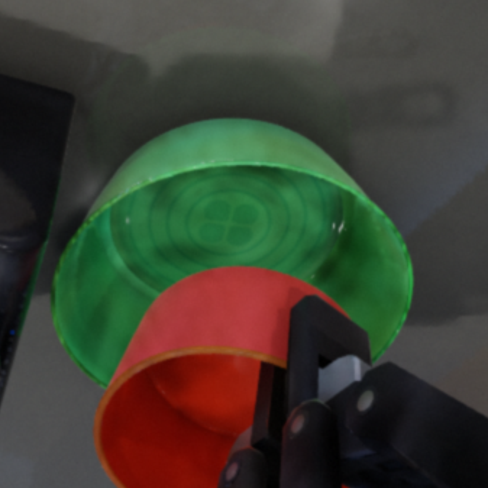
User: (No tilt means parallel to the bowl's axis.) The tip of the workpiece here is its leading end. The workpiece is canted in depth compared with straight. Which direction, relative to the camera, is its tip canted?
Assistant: Away from the camera

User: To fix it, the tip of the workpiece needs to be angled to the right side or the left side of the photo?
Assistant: It needs to be angled to the left side.

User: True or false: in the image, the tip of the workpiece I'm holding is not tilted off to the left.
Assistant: True

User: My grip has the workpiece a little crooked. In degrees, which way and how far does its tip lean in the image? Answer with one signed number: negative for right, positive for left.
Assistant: -13.9°

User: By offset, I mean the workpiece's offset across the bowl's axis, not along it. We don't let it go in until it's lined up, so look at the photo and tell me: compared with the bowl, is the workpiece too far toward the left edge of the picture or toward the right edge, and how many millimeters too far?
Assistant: Toward the right edge, 4.4 mm
